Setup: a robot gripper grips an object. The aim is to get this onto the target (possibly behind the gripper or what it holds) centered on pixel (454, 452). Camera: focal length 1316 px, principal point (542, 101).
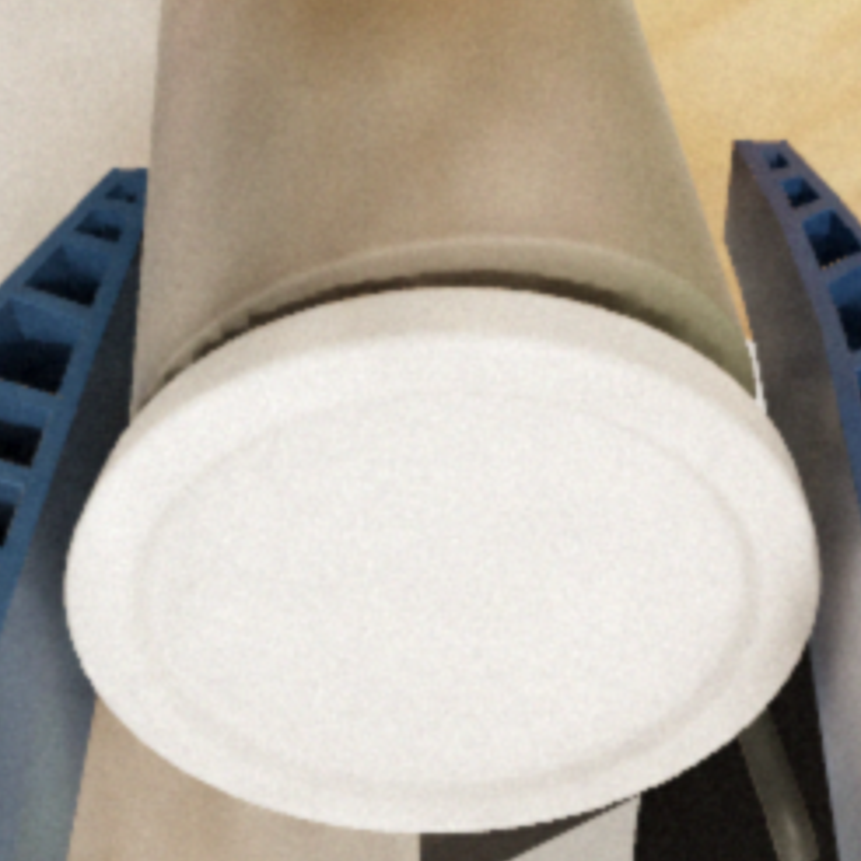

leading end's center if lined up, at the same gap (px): (465, 534)
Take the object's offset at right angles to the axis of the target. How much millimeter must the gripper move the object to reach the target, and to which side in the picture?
1.0 mm to the right
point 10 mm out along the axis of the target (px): (474, 605)
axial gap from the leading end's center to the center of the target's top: 5.6 mm
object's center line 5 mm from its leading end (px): (449, 627)
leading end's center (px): (451, 555)
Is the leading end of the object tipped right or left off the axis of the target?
right
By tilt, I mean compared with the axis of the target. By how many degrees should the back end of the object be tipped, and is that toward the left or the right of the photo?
6.5°, toward the right.
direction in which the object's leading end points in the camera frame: [-0.04, -0.52, 0.85]
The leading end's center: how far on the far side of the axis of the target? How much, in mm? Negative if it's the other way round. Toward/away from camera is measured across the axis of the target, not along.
2.0
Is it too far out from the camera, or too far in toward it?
Too far out from the camera, 2.0 mm.
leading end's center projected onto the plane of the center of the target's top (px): (441, 473)
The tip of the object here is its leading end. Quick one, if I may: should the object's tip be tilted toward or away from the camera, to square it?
Toward
